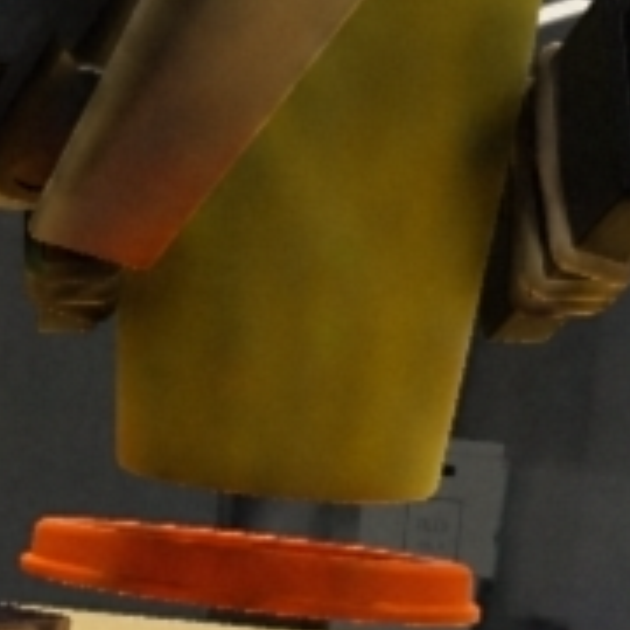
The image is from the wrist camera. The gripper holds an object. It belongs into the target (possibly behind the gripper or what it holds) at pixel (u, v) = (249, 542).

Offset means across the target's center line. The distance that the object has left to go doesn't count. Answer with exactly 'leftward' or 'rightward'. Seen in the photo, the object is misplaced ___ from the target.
rightward

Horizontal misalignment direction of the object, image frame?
right

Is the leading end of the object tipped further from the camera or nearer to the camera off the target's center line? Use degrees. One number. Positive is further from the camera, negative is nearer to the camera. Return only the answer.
+7
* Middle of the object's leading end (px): (273, 478)
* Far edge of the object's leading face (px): (273, 462)
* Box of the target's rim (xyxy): [83, 524, 425, 561]
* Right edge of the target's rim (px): (426, 560)
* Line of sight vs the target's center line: 88 degrees
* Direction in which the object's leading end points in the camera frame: [-0.08, 0.99, 0.15]
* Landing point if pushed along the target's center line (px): (266, 543)
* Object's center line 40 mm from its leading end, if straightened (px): (308, 130)
